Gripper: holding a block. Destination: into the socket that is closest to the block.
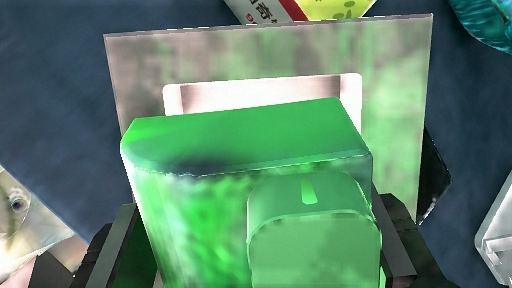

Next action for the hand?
Tilt the block's rear end 8 deg closer to the camera, pivoting on its leading end. Turn it 3 deg clockwise, as seen from its rear end. Shift the block 7 mm right and 4 mm closer to the camera. Then guide it straight in.

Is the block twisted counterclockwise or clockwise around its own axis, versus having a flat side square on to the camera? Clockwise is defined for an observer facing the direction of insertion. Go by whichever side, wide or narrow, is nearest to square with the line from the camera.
counterclockwise
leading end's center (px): [248, 199]
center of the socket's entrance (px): [267, 179]
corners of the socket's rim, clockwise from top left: [161, 84], [362, 72], [356, 259], [187, 269]
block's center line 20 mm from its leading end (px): [248, 239]
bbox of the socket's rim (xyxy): [161, 72, 362, 269]
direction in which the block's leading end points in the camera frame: [-0.01, -0.45, 0.89]
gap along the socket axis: 7 mm
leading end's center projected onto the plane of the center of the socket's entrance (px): [248, 189]
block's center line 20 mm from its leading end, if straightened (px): [248, 230]
